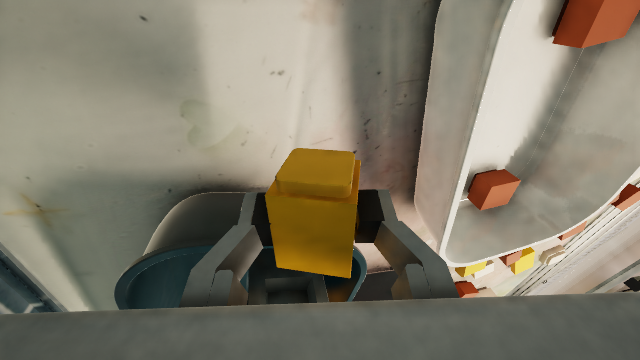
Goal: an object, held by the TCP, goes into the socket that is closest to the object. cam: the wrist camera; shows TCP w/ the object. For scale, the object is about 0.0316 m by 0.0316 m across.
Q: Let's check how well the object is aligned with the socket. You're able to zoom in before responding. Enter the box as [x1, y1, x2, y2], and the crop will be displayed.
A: [160, 20, 500, 360]
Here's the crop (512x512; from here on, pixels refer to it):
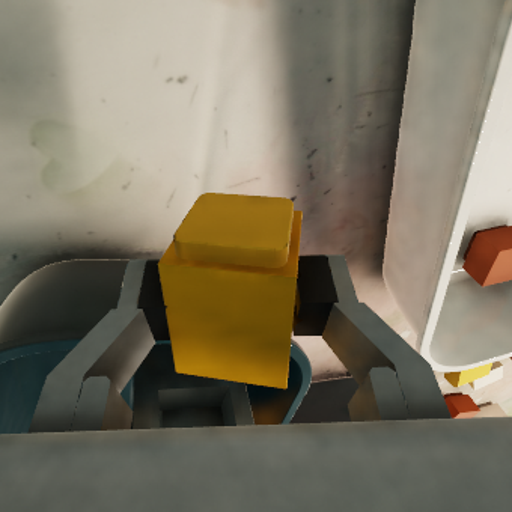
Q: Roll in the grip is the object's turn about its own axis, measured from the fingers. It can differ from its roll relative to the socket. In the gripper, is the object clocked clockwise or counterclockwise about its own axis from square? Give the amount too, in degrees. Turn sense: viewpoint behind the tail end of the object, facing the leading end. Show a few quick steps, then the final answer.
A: Across its leading end, its midline runs from (191, 331) to (290, 344)
Square in the fingers, that would run from (189, 339) to (290, 336)
So it's rolled about 12° clockwise
Final answer: Clockwise, 12°
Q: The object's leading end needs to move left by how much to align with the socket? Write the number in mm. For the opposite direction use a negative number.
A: 4.1
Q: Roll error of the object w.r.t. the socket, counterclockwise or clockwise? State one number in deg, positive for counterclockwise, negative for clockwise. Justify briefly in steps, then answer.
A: Across its leading end, its midline runs from (191, 331) to (290, 344)
Matched to the socket, that would run from (189, 346) to (288, 329)
So it's rolled about 23° clockwise
Final answer: -23
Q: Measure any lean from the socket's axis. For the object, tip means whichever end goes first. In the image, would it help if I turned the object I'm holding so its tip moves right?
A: No
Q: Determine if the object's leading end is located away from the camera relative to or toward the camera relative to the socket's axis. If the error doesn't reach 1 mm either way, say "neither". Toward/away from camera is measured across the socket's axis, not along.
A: Toward
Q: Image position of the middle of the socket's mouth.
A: (198, 422)
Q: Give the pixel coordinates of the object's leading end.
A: (240, 338)
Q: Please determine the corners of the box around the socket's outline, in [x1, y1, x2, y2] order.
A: [158, 385, 243, 469]
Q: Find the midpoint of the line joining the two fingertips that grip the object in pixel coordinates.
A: (236, 266)
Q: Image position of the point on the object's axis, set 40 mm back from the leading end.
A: (238, 227)
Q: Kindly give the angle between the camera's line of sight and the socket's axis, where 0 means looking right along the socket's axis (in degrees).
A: 29°
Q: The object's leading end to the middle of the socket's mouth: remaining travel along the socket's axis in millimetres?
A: 64.3 mm
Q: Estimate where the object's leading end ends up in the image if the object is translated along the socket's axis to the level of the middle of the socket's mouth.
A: (203, 438)
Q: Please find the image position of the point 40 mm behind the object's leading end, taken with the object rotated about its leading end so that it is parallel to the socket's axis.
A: (277, 235)
